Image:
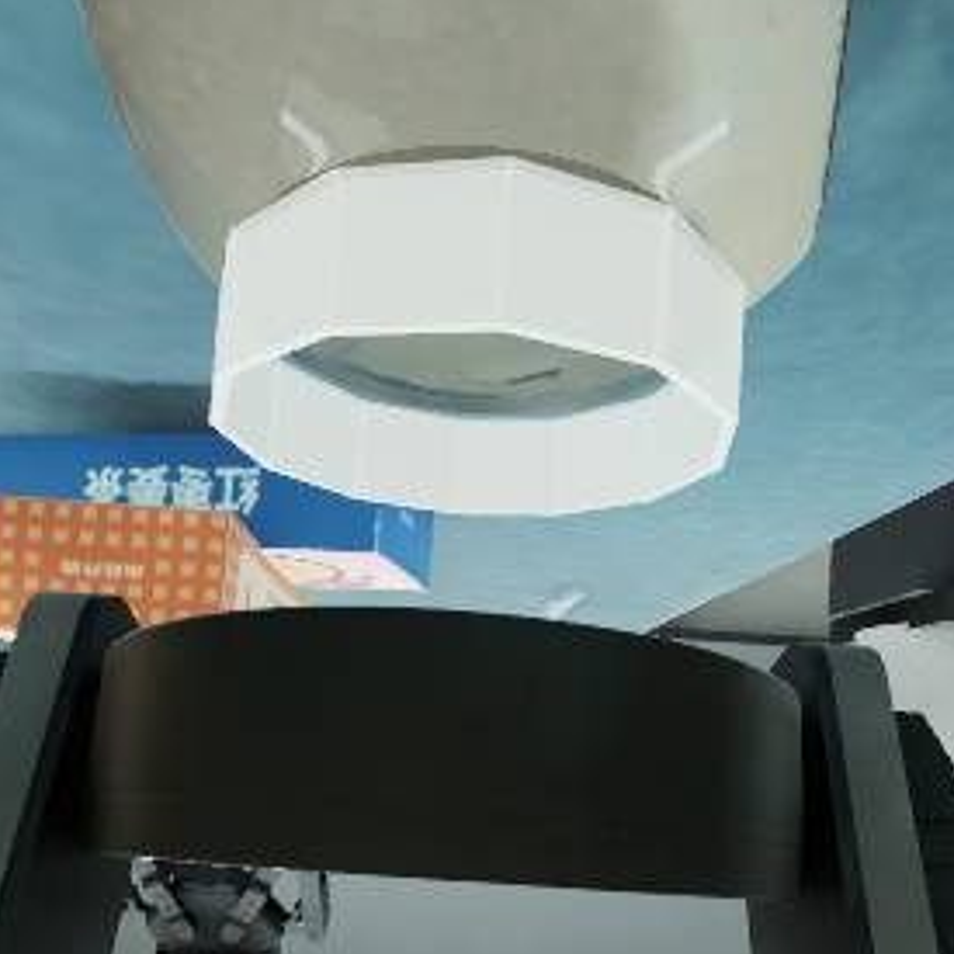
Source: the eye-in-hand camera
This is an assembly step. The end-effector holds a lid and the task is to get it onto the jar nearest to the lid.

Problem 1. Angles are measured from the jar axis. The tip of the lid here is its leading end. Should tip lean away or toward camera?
toward
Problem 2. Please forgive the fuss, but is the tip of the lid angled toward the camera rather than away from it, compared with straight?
No
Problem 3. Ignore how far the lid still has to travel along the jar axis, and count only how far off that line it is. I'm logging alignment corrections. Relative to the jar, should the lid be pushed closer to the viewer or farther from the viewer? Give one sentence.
It should be pushed farther from the viewer.
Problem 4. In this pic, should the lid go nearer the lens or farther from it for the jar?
Farther
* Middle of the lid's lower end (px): (452, 703)
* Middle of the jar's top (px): (471, 446)
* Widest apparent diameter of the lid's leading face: 698 px
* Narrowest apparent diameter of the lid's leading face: 141 px
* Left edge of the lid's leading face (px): (128, 681)
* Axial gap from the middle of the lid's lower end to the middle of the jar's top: 29.9 mm
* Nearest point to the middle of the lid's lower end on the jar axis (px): (454, 708)
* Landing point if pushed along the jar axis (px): (471, 411)
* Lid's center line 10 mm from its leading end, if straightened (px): (446, 803)
